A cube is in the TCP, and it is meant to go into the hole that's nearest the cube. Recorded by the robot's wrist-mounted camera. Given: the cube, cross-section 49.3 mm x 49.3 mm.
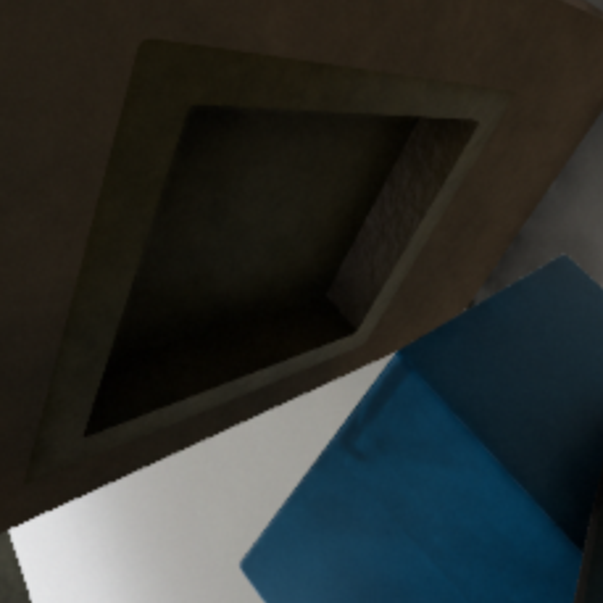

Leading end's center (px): (416, 392)
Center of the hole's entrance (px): (304, 261)
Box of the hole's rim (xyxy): [82, 103, 481, 438]
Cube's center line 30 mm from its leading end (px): (555, 546)
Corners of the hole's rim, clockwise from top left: (189, 103), (481, 120), (356, 333), (82, 438)
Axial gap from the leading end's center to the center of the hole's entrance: 23.8 mm
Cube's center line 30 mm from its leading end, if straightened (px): (556, 549)
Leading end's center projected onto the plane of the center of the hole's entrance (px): (325, 291)
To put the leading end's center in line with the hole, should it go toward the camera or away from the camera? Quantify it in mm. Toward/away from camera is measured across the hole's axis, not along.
Toward, 12.9 mm
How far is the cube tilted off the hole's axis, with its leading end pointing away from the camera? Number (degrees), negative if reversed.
-5
